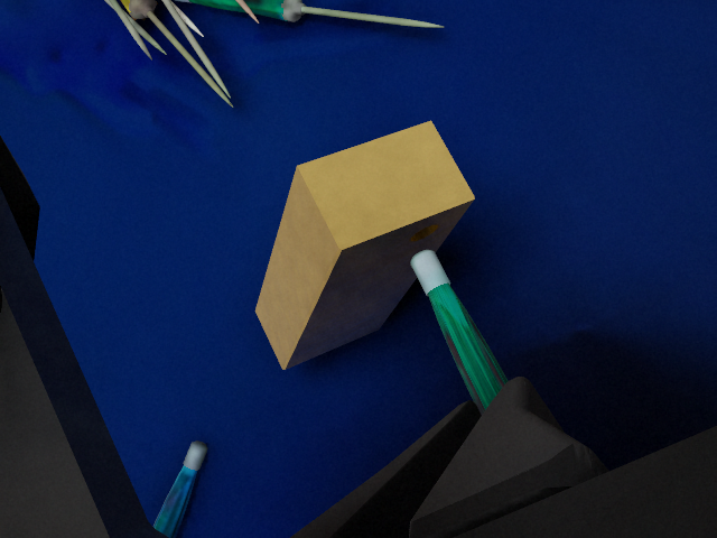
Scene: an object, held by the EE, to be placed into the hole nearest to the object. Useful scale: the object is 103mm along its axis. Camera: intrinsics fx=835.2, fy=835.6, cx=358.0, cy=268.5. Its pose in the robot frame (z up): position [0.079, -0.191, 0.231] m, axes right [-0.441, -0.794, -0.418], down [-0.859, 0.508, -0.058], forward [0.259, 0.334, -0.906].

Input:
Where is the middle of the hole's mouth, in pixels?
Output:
[424, 233]

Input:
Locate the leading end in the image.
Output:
[420, 253]

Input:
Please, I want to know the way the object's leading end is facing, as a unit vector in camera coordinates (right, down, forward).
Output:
[-0.42, -0.86, 0.29]

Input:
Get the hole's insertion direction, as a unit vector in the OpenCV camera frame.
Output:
[-0.44, -0.86, 0.26]

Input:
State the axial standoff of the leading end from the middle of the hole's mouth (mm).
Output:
6 mm

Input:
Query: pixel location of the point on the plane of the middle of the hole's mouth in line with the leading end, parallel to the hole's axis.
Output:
[406, 228]

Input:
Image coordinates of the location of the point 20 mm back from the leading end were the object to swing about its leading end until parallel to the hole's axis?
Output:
[467, 341]

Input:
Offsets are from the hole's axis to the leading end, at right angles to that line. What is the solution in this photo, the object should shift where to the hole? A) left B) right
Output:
B

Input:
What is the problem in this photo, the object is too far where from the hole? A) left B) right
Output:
A

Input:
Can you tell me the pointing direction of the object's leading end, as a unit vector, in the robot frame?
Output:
[1.00, -0.01, -0.04]

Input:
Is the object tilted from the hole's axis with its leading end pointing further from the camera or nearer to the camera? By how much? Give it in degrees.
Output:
Further, 2°

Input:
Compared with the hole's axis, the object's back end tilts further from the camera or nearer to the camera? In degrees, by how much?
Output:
Nearer, 2°

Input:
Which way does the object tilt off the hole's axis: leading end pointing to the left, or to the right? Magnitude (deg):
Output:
Right, 1°

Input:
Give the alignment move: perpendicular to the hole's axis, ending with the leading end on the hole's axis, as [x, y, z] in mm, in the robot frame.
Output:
[0.0, -0.1, -10.0]

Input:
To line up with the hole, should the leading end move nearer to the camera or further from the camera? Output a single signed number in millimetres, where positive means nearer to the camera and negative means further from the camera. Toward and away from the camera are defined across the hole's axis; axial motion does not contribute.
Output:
-10

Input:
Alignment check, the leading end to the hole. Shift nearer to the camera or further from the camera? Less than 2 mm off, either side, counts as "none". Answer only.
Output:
Further

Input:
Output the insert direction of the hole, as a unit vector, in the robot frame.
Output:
[1.00, 0.00, 0.00]

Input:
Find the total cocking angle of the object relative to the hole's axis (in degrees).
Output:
2°
